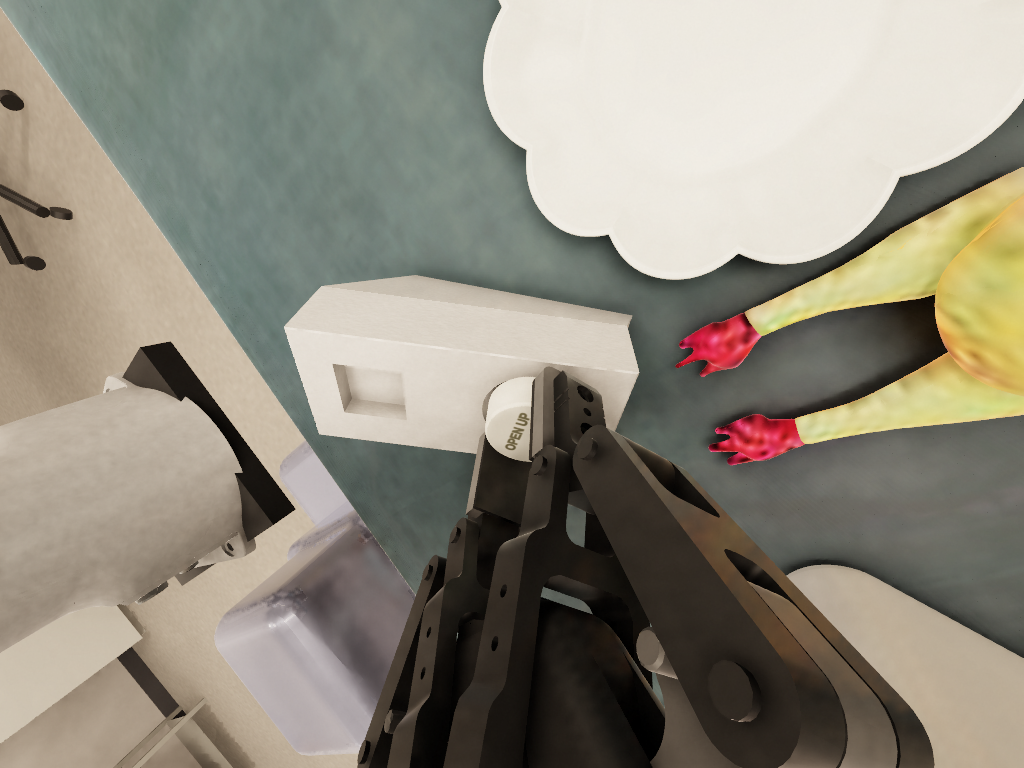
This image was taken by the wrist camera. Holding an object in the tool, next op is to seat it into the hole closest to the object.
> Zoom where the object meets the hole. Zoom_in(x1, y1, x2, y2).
zoom_in(440, 300, 640, 500)
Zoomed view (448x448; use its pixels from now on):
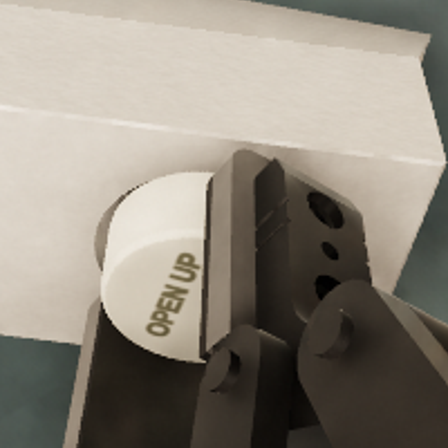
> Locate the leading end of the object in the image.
(201, 242)
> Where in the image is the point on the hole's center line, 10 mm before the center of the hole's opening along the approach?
(195, 296)
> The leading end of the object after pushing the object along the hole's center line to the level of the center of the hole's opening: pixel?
(202, 228)
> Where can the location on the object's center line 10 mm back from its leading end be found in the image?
(198, 285)
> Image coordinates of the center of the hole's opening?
(197, 253)
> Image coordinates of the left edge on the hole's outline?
(94, 247)
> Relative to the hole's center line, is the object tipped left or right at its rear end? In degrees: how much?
left, 1°
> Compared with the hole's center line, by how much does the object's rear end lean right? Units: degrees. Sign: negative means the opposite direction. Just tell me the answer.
-1
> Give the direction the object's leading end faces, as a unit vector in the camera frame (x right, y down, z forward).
[0.09, -0.66, 0.75]
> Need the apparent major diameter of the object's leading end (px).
186 px
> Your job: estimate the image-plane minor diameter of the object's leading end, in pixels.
132 px
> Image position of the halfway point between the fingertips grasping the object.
(208, 280)
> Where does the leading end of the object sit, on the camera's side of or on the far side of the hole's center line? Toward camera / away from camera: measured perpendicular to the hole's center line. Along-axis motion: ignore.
camera's side
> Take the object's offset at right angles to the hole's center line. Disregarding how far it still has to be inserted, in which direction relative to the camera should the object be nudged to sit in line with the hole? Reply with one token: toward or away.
away
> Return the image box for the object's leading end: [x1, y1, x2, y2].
[109, 171, 295, 304]
